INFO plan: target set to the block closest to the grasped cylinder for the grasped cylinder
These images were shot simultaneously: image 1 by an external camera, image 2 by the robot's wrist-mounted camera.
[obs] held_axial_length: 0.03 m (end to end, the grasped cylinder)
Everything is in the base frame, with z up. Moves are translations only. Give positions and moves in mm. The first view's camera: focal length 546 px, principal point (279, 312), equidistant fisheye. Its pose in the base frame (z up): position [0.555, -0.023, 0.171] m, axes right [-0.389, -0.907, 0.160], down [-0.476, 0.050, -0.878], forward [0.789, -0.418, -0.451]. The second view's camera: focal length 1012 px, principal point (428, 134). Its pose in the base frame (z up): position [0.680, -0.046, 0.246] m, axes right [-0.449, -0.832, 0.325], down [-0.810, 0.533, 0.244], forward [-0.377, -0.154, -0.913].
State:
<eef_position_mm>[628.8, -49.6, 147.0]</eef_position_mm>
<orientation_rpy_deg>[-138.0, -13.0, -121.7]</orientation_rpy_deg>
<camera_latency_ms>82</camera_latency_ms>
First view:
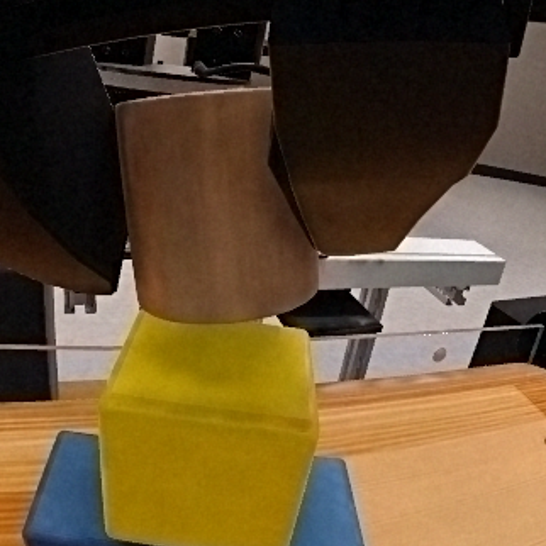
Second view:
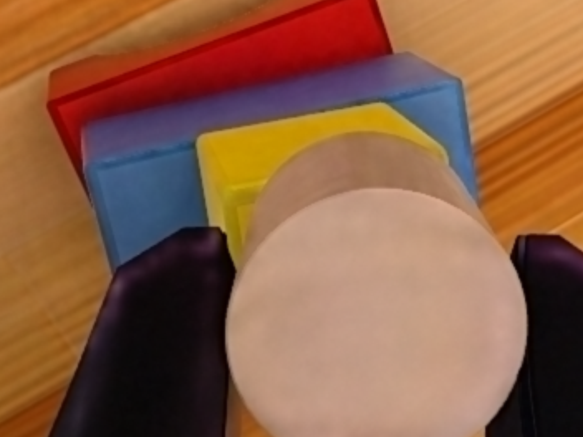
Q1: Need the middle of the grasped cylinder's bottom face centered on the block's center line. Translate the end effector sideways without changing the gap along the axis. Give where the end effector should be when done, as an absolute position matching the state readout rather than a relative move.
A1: [622.4, -46.8, 147.0]
